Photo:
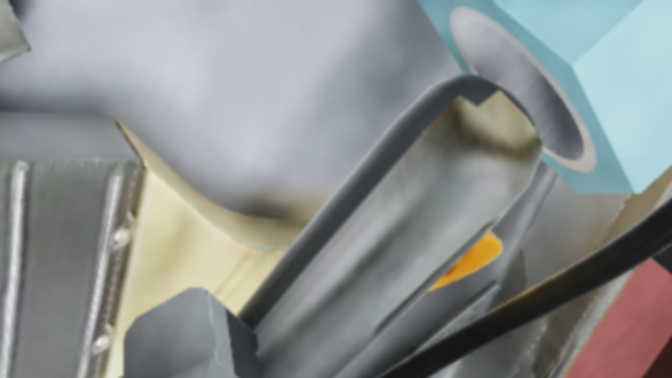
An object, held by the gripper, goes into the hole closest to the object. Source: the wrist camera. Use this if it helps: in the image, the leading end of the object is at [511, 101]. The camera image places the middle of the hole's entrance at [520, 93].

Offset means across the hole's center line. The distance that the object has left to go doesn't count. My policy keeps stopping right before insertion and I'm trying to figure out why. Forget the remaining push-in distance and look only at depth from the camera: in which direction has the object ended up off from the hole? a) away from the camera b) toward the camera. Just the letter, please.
a

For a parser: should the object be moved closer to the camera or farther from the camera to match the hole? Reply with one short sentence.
It should be moved closer to the camera.
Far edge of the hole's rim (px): [504, 108]
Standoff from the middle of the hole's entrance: 1.2 mm

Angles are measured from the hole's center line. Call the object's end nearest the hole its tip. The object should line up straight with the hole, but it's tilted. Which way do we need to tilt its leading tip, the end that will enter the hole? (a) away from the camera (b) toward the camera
b

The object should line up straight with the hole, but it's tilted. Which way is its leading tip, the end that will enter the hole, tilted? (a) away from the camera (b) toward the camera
a
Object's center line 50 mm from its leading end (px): [340, 287]

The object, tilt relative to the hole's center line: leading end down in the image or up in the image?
Up

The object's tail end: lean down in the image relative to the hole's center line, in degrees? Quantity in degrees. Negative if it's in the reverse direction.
4.5
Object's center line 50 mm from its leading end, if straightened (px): [326, 272]
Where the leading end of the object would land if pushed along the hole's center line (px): [516, 96]
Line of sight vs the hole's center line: 74.2°
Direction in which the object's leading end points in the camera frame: [0.68, -0.73, 0.02]
